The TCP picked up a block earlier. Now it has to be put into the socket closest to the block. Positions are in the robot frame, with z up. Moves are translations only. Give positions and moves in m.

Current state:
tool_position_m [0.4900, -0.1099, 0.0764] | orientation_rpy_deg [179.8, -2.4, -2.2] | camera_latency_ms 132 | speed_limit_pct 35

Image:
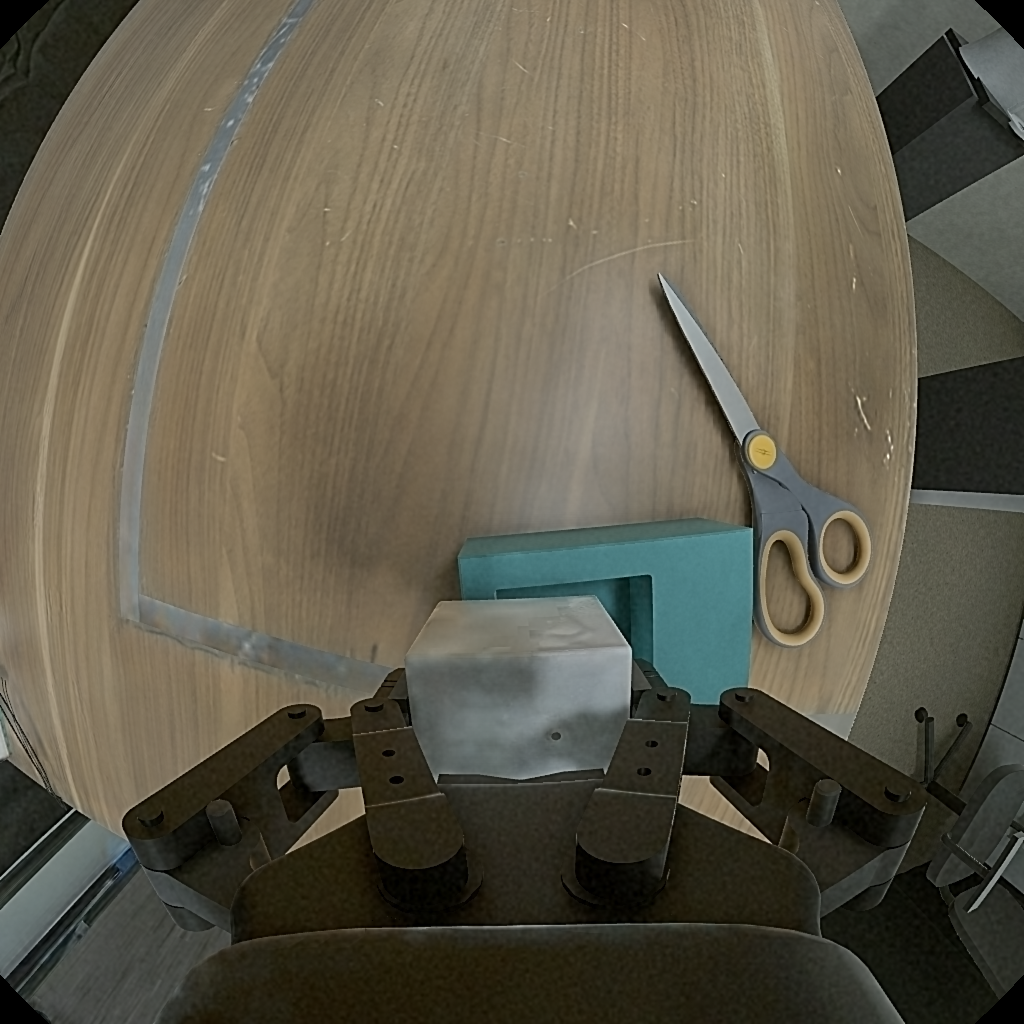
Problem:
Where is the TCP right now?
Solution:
[0.4900, -0.1099, 0.0764]
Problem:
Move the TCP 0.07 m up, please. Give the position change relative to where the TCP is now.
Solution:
[0.0000, 0.0000, 0.0700]
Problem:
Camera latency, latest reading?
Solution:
132 ms
